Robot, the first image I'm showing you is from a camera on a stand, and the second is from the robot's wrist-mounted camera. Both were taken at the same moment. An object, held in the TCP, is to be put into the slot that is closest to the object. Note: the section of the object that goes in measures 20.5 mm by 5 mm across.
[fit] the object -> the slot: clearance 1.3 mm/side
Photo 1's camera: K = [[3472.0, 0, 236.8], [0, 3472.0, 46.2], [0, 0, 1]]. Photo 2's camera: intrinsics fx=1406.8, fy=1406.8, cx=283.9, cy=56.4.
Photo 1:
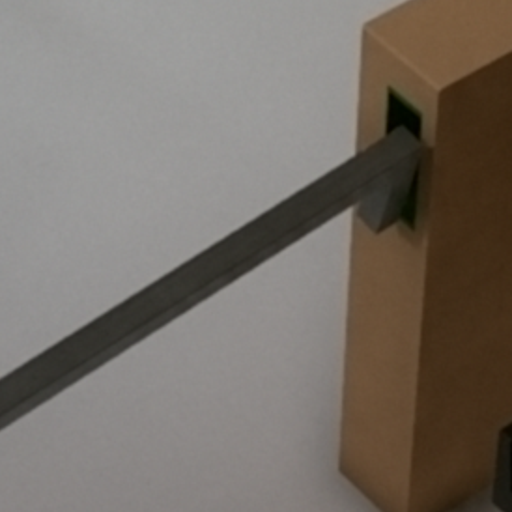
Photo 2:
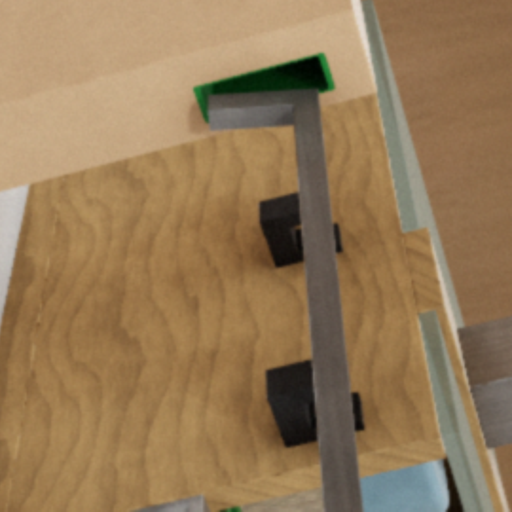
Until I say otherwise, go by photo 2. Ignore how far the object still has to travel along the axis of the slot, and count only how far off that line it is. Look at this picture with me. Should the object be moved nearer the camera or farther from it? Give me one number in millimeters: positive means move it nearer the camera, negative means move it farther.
+2 mm

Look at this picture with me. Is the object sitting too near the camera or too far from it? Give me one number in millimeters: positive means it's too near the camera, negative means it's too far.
-2 mm
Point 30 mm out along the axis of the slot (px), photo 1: [248, 242]
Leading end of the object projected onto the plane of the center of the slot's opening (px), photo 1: [408, 168]

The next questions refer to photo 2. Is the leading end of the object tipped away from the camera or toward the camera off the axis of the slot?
Toward

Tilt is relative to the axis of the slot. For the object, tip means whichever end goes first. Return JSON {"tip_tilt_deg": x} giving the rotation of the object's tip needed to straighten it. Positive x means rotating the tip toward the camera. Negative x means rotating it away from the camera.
{"tip_tilt_deg": -3}
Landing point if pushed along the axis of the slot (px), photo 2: [263, 97]
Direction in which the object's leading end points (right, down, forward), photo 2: [-0.04, -0.54, 0.84]
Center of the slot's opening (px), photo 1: [401, 159]
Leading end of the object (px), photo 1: [401, 173]
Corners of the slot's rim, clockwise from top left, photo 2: [198, 87], [318, 55], [329, 89], [211, 120]
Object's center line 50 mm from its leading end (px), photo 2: [272, 284]
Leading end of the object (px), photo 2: [263, 101]

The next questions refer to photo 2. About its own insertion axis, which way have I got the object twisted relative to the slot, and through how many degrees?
Clockwise, through 13 degrees.
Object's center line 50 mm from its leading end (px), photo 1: [154, 331]
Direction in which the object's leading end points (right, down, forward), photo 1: [0.75, -0.45, 0.49]
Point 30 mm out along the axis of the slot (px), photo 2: [269, 179]
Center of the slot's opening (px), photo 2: [264, 88]

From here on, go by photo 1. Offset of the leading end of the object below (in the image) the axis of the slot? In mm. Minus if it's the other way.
2

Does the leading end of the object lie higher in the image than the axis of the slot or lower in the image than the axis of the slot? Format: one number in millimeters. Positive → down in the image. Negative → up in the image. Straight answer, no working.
2
